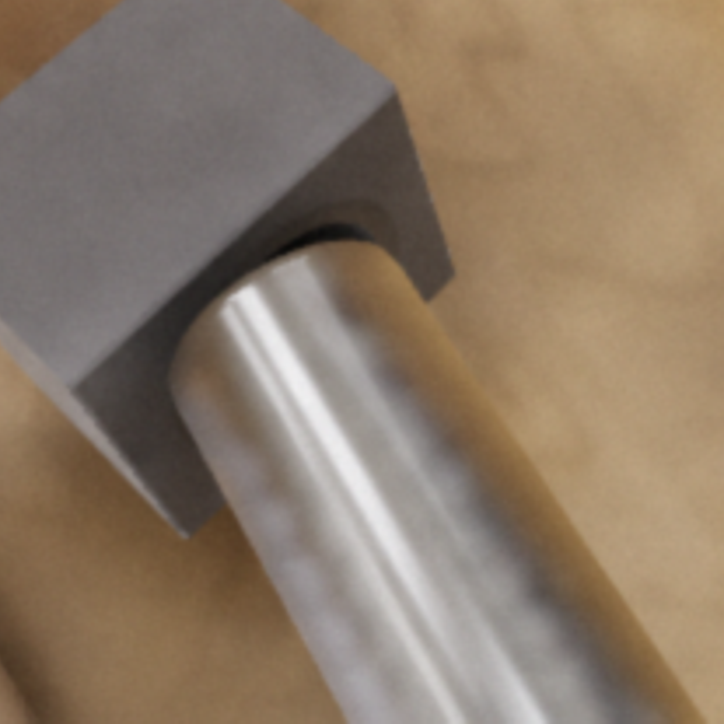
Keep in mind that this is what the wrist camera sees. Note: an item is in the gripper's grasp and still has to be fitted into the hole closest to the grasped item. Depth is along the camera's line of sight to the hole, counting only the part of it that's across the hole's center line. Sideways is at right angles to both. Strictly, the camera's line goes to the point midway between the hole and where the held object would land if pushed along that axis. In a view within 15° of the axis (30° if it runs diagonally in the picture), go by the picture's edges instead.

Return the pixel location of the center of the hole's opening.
(289, 325)

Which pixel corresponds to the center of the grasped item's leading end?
(279, 319)

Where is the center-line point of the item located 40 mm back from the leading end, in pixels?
(490, 667)

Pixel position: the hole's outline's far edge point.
(332, 363)

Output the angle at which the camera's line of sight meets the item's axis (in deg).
63°

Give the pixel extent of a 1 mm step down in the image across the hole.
9.3

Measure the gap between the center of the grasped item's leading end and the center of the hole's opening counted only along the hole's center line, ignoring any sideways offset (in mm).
6.1 mm

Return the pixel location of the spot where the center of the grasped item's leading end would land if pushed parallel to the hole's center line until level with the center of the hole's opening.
(241, 285)

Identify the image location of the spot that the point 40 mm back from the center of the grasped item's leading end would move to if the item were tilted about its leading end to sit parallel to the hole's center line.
(574, 581)

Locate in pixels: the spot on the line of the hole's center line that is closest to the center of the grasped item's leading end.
(327, 358)

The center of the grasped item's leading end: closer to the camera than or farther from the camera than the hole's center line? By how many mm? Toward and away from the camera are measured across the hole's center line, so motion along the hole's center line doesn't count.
closer, 13.2 mm

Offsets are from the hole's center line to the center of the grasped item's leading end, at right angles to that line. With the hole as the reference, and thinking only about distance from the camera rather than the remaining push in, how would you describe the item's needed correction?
Further from the camera

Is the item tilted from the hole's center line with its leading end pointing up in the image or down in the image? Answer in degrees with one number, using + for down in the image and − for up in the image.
-15

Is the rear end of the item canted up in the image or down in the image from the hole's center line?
down
